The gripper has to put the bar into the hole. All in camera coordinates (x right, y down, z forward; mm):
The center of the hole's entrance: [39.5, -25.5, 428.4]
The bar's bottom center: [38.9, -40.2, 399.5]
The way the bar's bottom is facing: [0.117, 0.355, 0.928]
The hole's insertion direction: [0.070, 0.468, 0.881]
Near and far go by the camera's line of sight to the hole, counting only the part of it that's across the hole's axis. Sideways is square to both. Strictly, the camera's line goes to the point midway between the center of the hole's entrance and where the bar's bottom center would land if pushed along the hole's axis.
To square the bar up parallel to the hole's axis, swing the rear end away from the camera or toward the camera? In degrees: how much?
away, 7 degrees

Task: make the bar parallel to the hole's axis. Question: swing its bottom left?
yes

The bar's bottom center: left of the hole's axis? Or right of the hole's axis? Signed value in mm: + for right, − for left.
+1.6

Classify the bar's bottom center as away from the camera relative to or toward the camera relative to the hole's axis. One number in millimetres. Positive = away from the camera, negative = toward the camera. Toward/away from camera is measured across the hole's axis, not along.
-0.5
